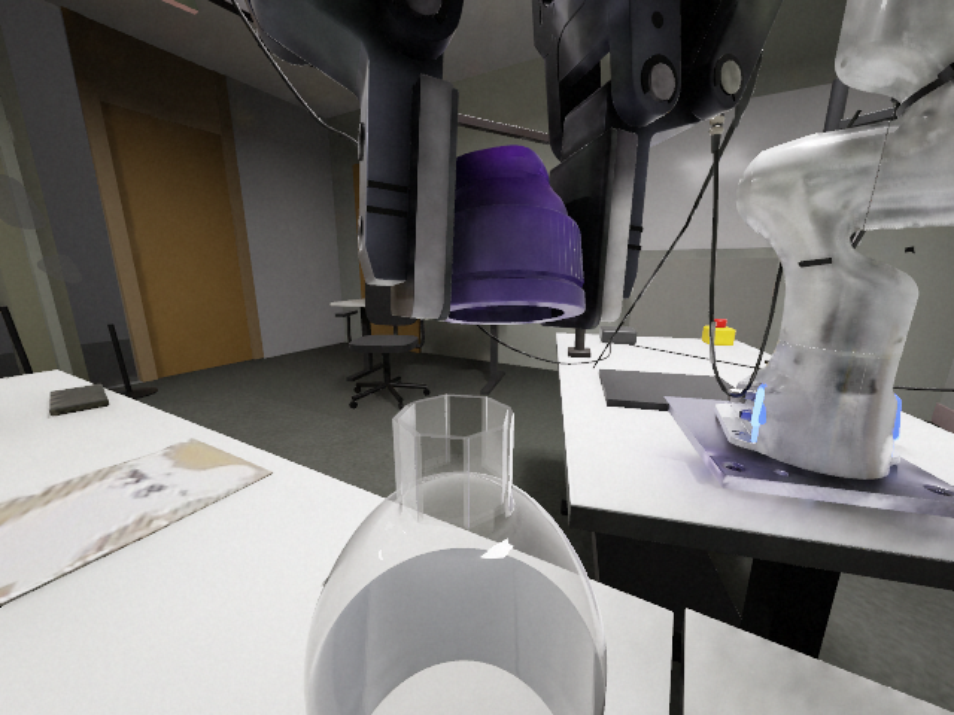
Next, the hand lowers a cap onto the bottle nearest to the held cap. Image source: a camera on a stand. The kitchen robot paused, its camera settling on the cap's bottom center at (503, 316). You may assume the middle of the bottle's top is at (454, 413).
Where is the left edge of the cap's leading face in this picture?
(425, 316)
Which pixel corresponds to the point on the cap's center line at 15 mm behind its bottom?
(503, 243)
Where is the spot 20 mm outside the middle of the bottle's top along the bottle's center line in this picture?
(453, 323)
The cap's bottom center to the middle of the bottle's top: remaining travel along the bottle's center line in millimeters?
21.6 mm
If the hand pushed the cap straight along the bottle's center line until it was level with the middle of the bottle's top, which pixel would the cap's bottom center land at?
(501, 414)
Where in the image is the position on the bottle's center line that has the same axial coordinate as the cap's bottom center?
(453, 315)
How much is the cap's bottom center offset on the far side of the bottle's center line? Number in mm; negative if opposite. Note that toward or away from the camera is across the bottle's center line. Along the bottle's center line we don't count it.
-0.4
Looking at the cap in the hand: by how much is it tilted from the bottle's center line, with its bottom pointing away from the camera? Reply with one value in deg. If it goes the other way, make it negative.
-15
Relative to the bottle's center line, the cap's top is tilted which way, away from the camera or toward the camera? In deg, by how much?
Away, 15°
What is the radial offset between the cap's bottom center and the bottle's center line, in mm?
10.5 mm
